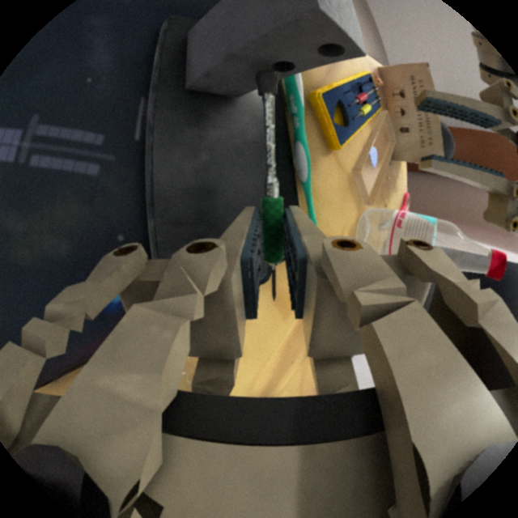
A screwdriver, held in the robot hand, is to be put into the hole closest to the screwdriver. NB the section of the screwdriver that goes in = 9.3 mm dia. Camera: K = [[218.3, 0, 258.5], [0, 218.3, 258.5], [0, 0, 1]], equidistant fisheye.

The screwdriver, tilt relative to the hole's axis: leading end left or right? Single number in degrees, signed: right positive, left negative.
0

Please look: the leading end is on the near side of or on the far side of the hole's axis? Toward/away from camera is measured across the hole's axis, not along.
Near side

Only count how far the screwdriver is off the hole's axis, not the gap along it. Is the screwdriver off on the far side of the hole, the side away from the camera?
No

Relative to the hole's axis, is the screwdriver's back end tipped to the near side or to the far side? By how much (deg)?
7 deg to the far side

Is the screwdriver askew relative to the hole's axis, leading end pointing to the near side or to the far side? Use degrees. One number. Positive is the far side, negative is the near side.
-7
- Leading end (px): (266, 73)
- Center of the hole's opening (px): (283, 66)
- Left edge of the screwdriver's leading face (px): (254, 73)
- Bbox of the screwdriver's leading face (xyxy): [254, 69, 277, 76]
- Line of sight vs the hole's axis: 60 deg
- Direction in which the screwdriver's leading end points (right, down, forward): [-0.05, -0.89, -0.46]
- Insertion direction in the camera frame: [-0.04, -0.94, -0.35]

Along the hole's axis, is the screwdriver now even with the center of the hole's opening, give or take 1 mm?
No
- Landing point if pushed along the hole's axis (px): (265, 64)
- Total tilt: 7 deg
